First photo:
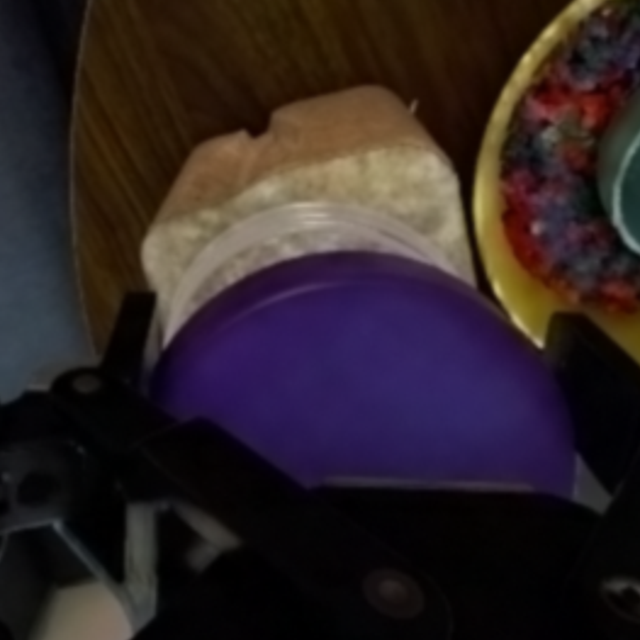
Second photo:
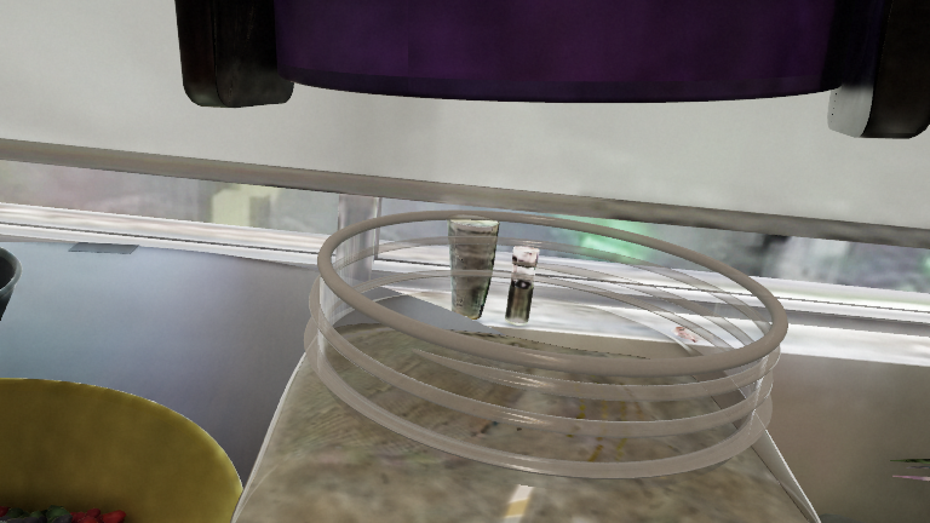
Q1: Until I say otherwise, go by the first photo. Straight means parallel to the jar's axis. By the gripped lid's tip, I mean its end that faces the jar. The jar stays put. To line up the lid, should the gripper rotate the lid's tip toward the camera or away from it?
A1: Rotate the tip 4° toward the camera.
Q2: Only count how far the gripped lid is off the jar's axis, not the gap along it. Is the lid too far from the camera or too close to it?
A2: Too close to the camera, by 1 mm.
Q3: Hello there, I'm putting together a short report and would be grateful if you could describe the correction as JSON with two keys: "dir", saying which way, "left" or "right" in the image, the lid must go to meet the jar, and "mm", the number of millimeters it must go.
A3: {"dir": "left", "mm": 4}
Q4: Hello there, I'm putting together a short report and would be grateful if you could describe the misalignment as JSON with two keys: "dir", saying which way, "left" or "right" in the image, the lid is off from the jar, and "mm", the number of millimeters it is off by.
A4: {"dir": "right", "mm": 4}
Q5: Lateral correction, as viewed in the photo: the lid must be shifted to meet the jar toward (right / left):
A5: Left
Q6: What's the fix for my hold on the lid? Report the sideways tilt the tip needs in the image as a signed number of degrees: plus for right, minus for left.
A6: 5°
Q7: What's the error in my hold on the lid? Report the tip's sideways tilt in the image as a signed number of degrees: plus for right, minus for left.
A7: -5°
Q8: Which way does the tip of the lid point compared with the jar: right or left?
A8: Left
